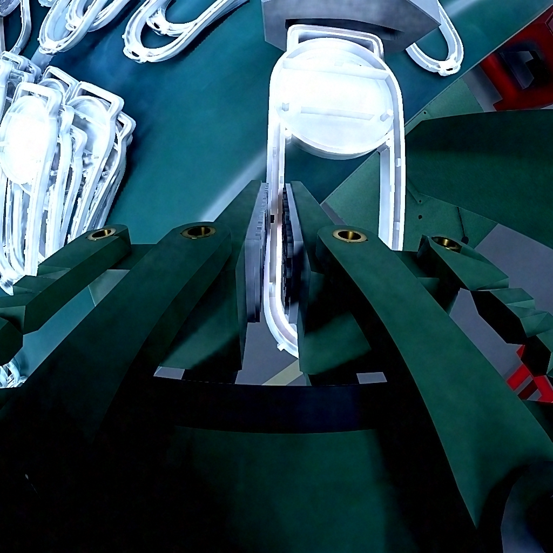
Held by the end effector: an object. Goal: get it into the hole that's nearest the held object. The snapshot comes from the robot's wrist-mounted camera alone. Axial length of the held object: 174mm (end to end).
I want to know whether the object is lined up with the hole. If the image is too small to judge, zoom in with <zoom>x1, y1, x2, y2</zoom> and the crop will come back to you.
<zoom>130, 0, 430, 300</zoom>
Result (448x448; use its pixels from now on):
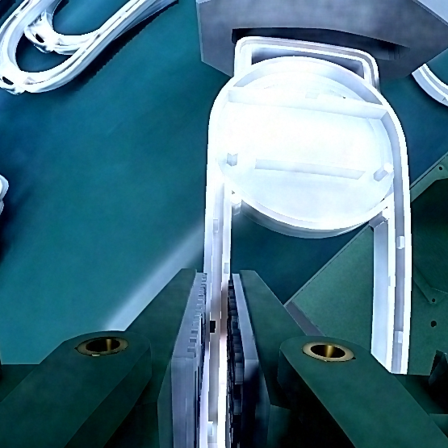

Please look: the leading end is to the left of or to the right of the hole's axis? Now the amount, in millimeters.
Left, 7 mm

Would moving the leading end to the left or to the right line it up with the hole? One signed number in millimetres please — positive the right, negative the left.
7

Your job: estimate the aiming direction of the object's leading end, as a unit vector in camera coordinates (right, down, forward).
[0.03, -0.98, -0.19]

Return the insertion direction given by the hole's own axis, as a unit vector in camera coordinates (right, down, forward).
[-0.03, -0.91, -0.42]

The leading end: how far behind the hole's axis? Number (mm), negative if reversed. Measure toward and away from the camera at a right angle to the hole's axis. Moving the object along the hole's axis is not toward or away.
-3

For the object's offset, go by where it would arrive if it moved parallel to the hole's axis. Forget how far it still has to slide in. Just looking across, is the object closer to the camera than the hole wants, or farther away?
closer

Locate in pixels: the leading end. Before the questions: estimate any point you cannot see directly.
(304,49)

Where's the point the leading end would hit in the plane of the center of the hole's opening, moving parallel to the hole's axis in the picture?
(303,37)

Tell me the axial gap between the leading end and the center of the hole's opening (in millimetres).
6 mm

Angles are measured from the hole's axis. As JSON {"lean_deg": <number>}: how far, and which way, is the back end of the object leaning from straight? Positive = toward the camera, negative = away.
{"lean_deg": 14}

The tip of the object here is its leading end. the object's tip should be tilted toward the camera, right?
yes

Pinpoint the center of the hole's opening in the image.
(323,40)

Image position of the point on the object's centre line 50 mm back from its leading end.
(309,168)

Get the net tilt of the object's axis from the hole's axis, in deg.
14 degrees
